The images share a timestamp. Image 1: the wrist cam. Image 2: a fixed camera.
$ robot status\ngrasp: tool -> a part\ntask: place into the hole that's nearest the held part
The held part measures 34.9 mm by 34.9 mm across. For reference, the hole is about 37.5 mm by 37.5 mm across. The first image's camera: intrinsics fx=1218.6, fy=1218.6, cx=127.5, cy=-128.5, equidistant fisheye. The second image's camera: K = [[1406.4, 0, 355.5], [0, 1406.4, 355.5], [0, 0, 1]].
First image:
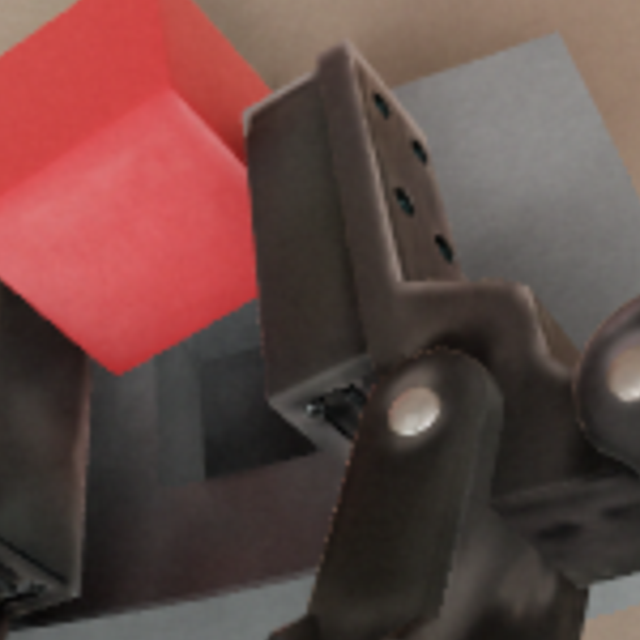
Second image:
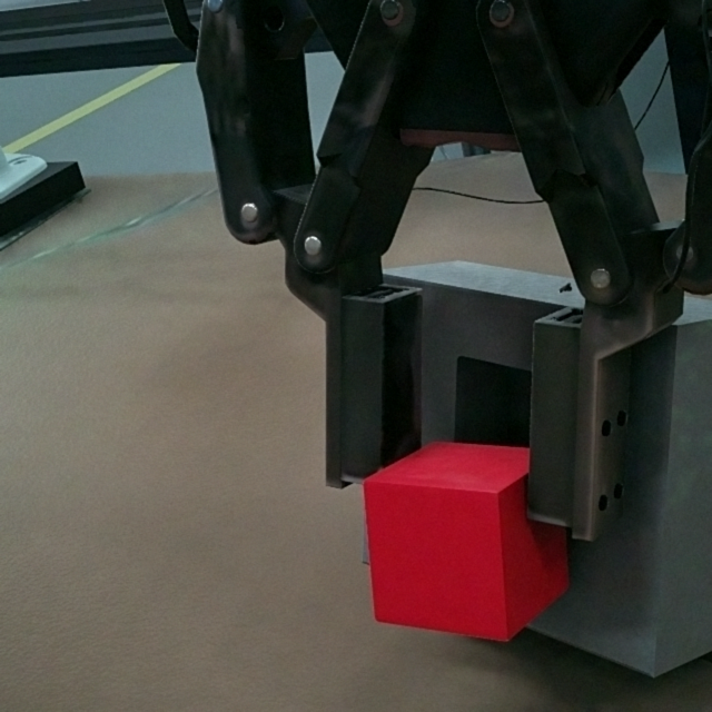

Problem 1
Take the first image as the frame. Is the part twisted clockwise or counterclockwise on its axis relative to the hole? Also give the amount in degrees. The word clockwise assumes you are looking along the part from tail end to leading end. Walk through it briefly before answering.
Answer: Across its leading end, its midline runs from (110, 296) to (308, 175)
Matched to the hole, that would run from (110, 289) to (310, 182)
So it's rolled about 5° counterclockwise
Final answer: counterclockwise, 5°
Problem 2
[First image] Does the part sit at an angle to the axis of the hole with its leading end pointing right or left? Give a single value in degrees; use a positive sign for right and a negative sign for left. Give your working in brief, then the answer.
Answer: Leading end at (207, 238)
30 mm back along its center line: (74, 106)
If it were straight, that would be at (130, 87)
The difference has a component of 59.2 px left
At about 7.7 px/mm, that's 59.2 / 7.7 = 7.7 mm
Its tail end leans asin(7.7 / 30) = 15° that way, so its leading end points right
Final answer: 15
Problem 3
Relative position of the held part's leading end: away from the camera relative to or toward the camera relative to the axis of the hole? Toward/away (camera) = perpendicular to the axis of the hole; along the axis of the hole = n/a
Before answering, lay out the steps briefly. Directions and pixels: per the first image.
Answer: The first image: leading end at (207, 238), hole at (283, 348)
The second image: leading end at (500, 513), hole at (509, 440)
Let g be the gap along the axis, d the offset away from the first image's camera, and s the offset to the right in the first image
s ≈ -2.6 mm
In the first image it looks 19.0 mm out along the axis: 0.65 g + 0.76 d + 0.01 s = 19.0
In the second image it looks 16.7 mm across the axis (down is positive): 0.99 d - 0.13 s = 16.7
Solving: g = 9.9 mm, d = 16.5 mm
Final answer: away
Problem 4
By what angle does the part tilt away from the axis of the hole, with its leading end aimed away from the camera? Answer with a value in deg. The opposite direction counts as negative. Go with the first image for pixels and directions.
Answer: -7
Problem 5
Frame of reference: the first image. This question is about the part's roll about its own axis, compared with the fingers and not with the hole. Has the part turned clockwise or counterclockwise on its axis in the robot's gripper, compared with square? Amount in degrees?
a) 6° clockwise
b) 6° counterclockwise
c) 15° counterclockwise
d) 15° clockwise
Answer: b
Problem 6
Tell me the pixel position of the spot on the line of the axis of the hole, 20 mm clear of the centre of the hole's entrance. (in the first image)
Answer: (238, 258)
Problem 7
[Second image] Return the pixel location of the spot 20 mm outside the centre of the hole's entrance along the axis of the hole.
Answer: (454, 454)
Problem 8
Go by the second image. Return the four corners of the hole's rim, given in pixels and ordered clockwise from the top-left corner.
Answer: (457, 354), (572, 380), (564, 530), (452, 494)
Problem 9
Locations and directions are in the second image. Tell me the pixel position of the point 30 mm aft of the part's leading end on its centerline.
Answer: (443, 553)
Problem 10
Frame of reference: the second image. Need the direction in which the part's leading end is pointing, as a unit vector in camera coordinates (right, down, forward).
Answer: [0.52, -0.21, 0.83]
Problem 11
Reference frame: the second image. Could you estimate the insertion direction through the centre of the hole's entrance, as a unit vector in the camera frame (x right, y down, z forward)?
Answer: [0.74, -0.12, 0.67]
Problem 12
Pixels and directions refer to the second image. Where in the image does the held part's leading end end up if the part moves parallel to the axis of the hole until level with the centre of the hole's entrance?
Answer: (527, 505)
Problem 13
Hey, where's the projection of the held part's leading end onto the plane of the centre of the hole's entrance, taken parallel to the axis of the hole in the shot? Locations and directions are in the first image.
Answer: (228, 281)
